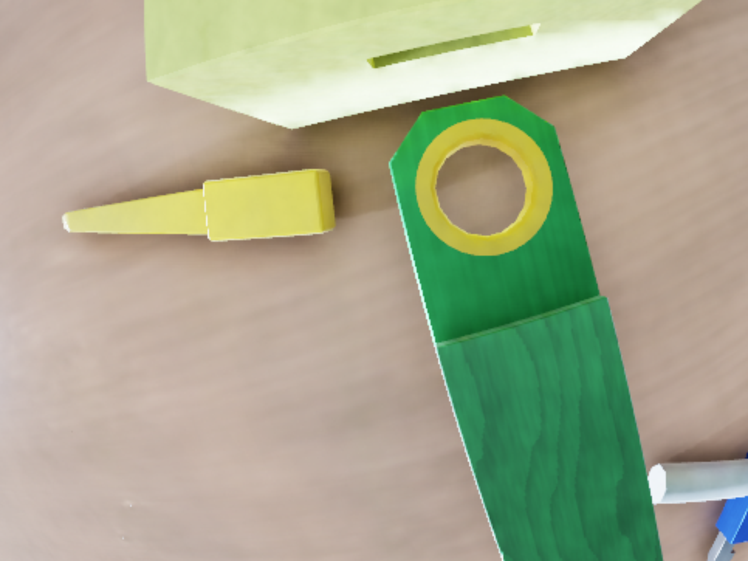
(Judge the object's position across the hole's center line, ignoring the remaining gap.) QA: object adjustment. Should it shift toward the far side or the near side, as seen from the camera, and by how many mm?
Near side, 2.7 mm
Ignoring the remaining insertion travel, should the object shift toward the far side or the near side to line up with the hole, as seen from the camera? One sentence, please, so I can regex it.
It should shift toward the near side.
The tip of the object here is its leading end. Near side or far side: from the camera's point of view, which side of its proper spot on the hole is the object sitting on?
Far side
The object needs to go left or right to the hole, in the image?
Right
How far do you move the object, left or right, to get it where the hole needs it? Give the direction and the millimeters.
0.9 mm right
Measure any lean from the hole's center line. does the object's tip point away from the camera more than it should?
yes
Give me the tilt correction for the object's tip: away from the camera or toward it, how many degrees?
Toward the camera, 7°
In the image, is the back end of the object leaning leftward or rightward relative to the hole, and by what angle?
Rightward, 2°
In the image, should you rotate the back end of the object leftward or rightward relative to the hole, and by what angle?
Leftward, 2°
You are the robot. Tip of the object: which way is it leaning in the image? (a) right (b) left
b
